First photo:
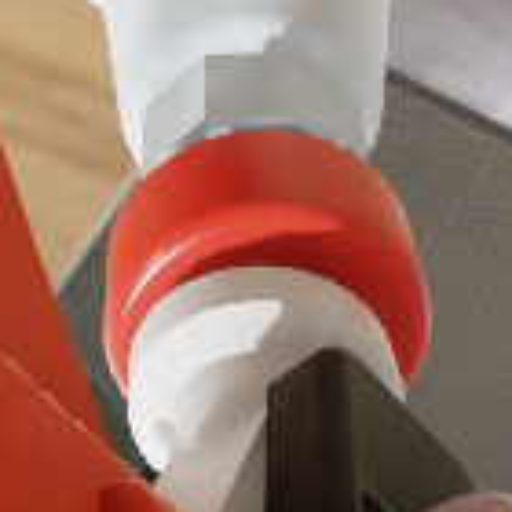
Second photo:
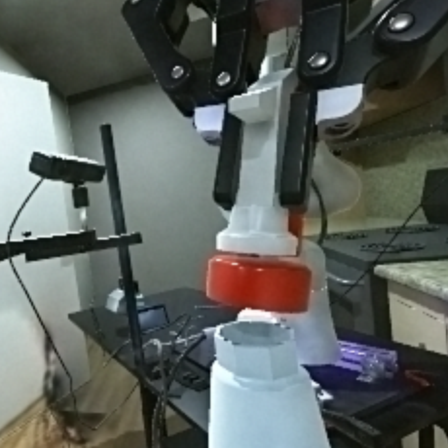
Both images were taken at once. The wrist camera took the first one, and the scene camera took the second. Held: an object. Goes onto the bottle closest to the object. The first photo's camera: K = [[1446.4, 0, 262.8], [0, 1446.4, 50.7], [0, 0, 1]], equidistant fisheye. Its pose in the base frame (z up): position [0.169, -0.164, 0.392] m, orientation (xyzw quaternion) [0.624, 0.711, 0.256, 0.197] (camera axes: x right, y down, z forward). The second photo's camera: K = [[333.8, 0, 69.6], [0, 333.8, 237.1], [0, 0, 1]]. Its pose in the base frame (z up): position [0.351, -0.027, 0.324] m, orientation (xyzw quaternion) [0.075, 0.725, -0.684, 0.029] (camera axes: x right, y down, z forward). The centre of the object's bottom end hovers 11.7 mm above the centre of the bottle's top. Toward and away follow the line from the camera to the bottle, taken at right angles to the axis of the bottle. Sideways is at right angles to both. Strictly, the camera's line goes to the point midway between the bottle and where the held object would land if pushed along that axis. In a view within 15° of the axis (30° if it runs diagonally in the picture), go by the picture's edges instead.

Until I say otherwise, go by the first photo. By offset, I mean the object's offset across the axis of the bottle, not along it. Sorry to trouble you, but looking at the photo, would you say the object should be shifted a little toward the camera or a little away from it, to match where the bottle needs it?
away

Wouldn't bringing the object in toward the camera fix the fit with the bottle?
No

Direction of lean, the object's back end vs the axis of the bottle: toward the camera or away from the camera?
Toward

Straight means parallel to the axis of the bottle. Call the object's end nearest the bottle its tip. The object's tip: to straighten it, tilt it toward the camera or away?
Toward, by 11°.

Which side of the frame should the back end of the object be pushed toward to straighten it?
Left

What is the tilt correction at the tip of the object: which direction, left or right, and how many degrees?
Right, 2°
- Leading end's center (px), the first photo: (260, 262)
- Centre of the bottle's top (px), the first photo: (256, 201)
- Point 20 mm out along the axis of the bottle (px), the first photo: (263, 332)
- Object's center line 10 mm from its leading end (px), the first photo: (266, 317)
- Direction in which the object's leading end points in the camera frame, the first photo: [-0.07, -0.44, 0.90]
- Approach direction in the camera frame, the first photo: [-0.04, -0.61, 0.79]
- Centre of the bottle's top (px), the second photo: (253, 332)
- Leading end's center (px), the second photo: (254, 300)
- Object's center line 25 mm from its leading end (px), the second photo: (259, 233)
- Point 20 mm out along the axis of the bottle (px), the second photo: (247, 279)
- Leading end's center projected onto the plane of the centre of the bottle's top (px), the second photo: (257, 331)
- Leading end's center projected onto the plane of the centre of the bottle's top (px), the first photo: (256, 189)

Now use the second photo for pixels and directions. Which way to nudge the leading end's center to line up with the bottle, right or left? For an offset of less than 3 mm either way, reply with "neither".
neither

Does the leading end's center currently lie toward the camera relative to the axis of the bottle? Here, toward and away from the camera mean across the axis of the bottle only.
No

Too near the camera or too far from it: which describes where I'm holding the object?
Too far from it.
